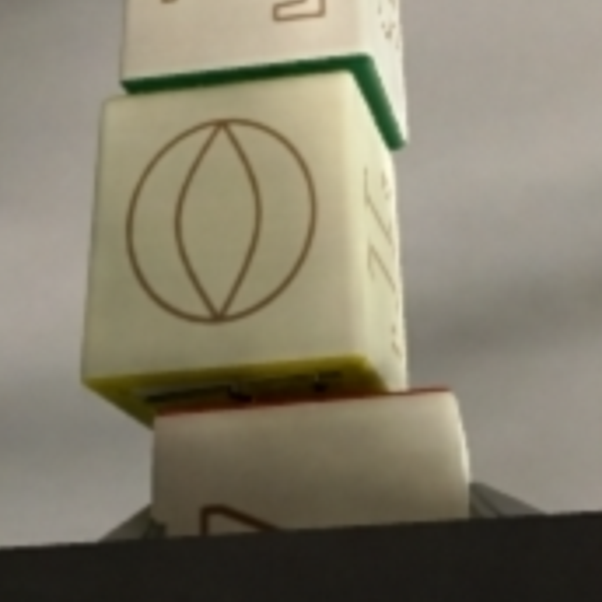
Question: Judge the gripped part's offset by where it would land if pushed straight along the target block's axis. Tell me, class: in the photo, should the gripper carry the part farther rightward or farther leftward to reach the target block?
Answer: It should carry it farther leftward.
